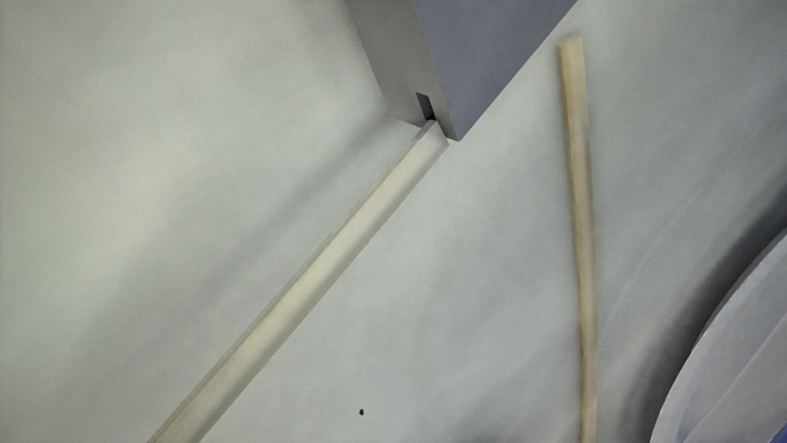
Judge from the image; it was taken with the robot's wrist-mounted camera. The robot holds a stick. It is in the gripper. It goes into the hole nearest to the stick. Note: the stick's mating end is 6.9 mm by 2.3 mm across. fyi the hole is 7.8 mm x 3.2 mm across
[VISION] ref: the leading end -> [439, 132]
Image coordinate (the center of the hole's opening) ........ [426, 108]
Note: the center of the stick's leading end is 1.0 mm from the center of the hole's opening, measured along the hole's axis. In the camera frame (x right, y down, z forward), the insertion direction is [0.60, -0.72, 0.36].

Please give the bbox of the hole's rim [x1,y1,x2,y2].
[415, 91, 438, 124]
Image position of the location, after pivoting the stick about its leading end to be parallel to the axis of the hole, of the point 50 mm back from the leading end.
[272, 329]
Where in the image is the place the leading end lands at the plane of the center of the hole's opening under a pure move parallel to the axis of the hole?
[442, 129]
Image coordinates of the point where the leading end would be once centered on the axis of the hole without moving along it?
[423, 111]
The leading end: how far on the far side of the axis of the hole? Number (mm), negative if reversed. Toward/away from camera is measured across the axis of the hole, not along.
2.2
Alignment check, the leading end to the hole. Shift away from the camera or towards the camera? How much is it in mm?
towards, 2.2 mm
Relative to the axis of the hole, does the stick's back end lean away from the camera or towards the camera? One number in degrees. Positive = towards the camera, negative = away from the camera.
4
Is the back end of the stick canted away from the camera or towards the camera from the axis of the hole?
towards
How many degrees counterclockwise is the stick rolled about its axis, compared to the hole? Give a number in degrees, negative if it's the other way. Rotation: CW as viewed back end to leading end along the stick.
14
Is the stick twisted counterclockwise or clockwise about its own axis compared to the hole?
counterclockwise
